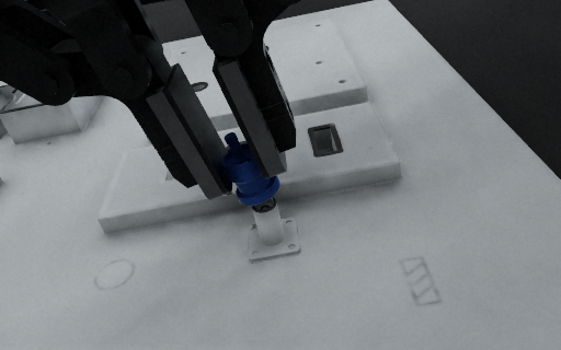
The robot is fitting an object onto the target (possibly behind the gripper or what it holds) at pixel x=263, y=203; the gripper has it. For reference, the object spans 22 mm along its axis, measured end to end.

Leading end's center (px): [259, 191]
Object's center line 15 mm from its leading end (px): [240, 154]
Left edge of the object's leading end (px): [239, 201]
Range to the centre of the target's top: 15.6 cm
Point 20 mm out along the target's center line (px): [250, 152]
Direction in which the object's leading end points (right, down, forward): [0.38, 0.78, 0.50]
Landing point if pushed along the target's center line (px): [262, 202]

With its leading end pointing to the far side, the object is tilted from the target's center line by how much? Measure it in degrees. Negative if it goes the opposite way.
-5

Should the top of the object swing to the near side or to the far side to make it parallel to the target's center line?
Near side

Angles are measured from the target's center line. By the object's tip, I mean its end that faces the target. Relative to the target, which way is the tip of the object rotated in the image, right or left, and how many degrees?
Right, 11 degrees

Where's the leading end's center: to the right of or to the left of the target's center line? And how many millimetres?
0.3 mm left
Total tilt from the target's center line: 12°
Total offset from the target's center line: 0.5 mm
